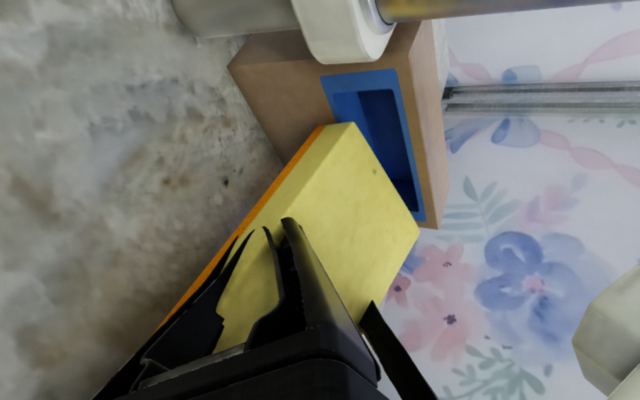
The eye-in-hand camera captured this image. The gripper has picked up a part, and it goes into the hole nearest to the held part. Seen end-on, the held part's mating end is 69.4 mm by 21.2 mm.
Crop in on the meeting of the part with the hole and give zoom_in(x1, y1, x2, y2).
zoom_in(230, 40, 500, 310)
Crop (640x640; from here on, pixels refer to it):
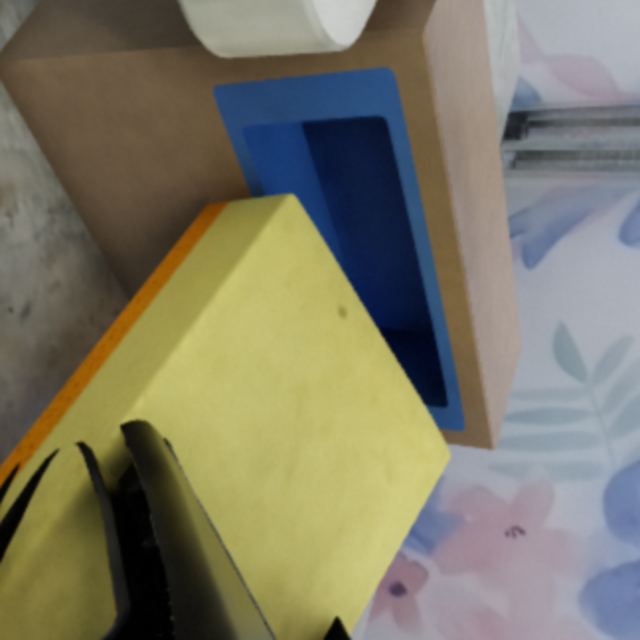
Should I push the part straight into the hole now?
Not yet. Tilt the part's back end 11° to the right and 7° toward the viewer, pivoting on its leading end. Turn it 14° clockwise, as seen from its back end. Shift the part 9.5 mm toward the viewer. Then push it straight in.
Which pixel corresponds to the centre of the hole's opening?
(358, 283)
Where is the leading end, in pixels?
(341, 332)
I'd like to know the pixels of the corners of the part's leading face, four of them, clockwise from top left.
(207, 194), (296, 190), (457, 452), (374, 434)
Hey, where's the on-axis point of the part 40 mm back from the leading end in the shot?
(225, 508)
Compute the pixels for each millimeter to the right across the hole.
5.6
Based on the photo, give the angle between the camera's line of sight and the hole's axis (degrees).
51°
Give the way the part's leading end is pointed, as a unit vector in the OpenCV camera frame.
[0.54, -0.76, 0.36]
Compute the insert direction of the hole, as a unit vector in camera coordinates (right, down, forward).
[0.36, -0.79, 0.50]
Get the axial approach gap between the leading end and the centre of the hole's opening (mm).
4.6 mm
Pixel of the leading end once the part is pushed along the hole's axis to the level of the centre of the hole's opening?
(348, 313)
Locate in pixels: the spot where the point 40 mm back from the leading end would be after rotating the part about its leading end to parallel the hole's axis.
(269, 520)
